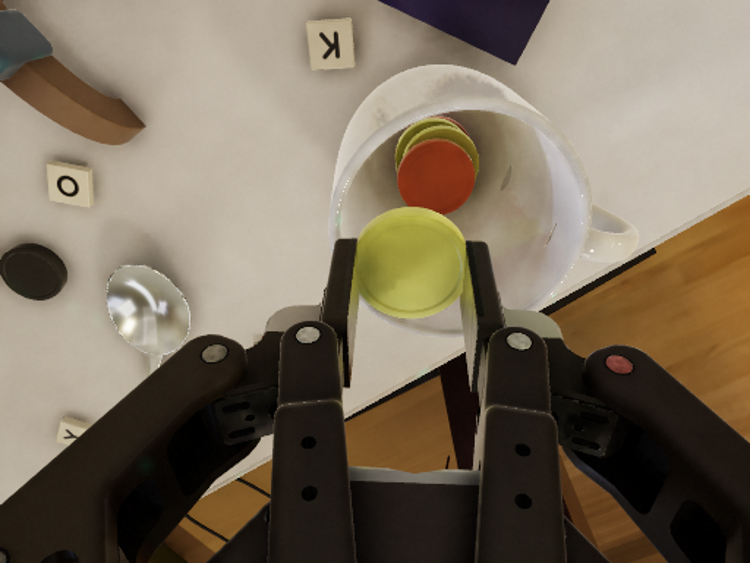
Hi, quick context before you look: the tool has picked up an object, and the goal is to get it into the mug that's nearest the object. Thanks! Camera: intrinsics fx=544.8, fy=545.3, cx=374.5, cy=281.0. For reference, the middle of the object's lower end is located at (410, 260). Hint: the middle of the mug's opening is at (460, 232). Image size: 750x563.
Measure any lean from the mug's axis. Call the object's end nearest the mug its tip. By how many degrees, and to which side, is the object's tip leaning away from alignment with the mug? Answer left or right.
4 degrees, right

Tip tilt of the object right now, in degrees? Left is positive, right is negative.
-4°

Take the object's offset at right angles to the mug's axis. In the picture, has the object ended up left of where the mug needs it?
Yes

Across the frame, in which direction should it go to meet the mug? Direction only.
right

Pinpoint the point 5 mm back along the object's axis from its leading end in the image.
(410, 268)

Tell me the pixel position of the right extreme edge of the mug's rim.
(583, 201)

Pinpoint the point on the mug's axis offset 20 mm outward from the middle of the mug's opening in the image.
(470, 262)

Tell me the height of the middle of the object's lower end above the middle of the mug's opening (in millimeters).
18.2
